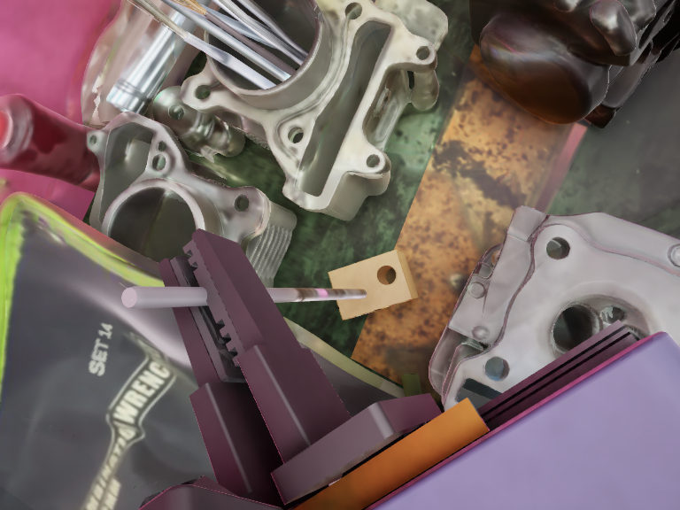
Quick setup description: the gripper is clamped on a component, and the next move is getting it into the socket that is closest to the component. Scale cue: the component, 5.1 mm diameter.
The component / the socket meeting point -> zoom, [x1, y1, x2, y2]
[310, 260, 410, 360]
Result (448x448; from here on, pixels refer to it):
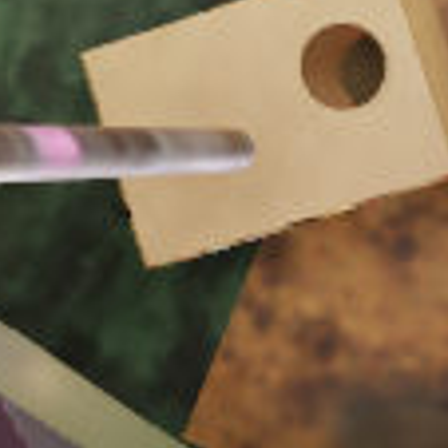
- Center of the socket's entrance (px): x=342, y=66
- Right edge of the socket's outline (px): x=386, y=66
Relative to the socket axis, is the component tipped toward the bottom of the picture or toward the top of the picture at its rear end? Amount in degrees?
1° up
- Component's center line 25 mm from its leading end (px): x=167, y=151
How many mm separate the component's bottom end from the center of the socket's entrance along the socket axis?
Hard to tell from nearly end-on: about 4 to 32 mm. A side view would help.
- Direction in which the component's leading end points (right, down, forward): [0.34, 0.07, 0.94]
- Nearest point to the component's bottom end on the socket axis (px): x=312, y=61
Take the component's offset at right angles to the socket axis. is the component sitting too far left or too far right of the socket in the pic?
too far left
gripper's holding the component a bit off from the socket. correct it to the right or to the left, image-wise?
to the right
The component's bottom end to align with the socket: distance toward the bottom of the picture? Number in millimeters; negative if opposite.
-10
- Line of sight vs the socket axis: 9°
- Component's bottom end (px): x=237, y=149
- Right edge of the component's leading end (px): x=258, y=150
